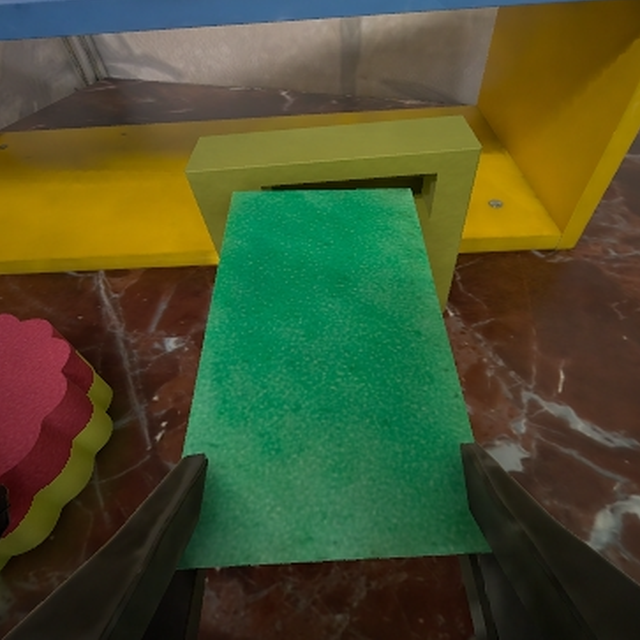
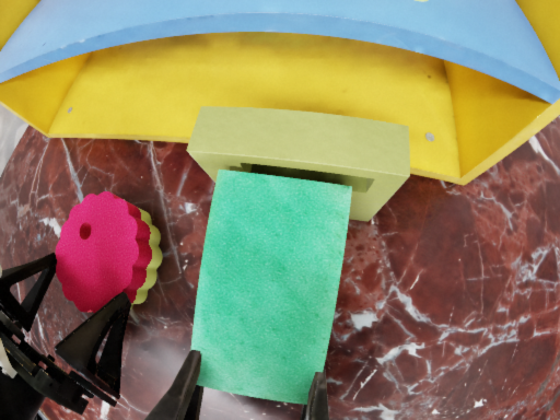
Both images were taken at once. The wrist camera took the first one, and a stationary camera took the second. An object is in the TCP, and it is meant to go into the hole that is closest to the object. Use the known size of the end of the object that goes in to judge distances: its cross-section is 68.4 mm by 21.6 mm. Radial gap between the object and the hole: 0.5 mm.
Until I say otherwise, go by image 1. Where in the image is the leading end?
(323, 210)

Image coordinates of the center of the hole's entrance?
(349, 203)

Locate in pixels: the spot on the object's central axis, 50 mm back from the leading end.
(326, 313)

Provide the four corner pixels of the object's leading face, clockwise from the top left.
(233, 190), (410, 187), (402, 227), (243, 231)

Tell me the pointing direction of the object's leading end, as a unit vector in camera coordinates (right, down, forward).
[-0.04, -0.80, 0.60]

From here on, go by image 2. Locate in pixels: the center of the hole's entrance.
(306, 178)

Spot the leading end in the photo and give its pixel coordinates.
(285, 181)

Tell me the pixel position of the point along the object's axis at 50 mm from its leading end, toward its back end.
(270, 275)

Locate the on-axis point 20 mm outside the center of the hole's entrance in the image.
(301, 214)

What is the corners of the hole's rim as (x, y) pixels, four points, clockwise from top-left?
(239, 162), (375, 178), (366, 193), (248, 178)

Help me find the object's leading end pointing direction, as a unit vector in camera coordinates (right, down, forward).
[0.15, -0.98, 0.14]

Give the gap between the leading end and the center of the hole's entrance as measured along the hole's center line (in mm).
3.8 mm

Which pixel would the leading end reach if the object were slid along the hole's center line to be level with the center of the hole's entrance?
(286, 175)

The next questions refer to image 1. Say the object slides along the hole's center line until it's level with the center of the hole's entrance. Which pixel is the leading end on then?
(322, 205)

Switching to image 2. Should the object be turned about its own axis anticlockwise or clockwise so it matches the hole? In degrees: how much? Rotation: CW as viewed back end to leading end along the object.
anticlockwise, 4 deg

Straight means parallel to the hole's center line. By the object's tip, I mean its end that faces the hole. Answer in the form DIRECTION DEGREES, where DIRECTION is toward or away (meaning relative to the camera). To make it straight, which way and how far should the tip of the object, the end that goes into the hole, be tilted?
away 6

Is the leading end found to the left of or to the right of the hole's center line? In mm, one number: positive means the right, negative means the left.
-11.1

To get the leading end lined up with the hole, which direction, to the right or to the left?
right

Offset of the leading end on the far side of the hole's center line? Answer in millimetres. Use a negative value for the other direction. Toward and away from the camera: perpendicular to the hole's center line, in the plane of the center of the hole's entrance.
0.9

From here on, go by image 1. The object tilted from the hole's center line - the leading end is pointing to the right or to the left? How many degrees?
0 deg
